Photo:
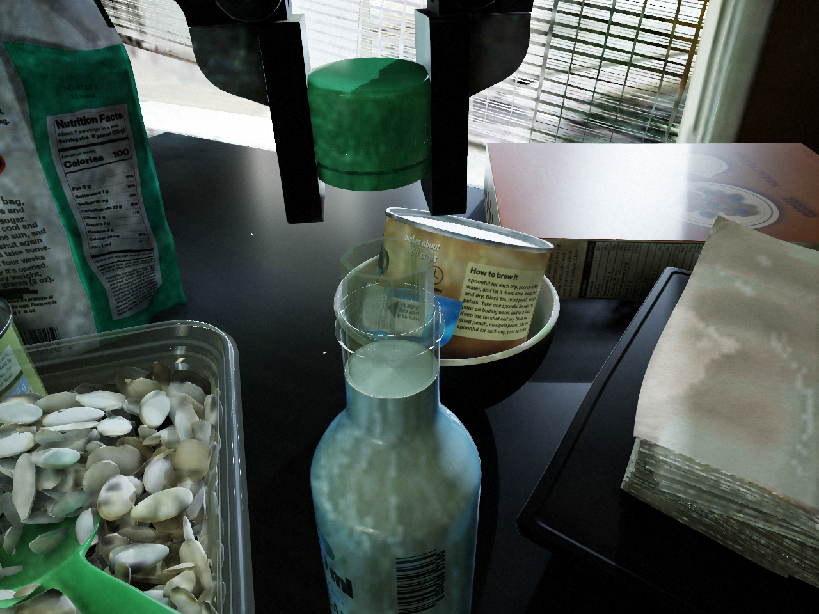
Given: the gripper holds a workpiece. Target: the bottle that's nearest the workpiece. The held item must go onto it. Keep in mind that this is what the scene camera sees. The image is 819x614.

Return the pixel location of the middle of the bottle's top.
(387, 256)
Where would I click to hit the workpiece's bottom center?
(373, 164)
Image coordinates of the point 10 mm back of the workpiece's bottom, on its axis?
(370, 117)
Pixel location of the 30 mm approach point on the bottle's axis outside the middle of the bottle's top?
(381, 117)
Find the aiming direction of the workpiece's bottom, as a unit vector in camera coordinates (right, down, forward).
[0.02, 0.79, 0.61]
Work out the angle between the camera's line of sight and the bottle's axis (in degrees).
62 degrees
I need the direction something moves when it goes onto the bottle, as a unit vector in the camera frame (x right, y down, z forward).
[0.02, 0.84, 0.54]
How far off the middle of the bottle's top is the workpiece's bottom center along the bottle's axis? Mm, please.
19.1 mm
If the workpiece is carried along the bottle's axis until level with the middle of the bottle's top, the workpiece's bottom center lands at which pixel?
(377, 246)
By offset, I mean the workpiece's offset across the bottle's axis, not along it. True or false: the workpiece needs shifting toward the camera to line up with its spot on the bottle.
True
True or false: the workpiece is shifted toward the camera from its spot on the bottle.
False
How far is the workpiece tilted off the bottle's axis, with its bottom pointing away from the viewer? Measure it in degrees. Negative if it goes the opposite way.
5
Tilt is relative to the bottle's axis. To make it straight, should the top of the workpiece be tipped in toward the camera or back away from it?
It should be tipped 5 degrees back away from the camera.
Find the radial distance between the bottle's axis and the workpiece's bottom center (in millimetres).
5.6 mm
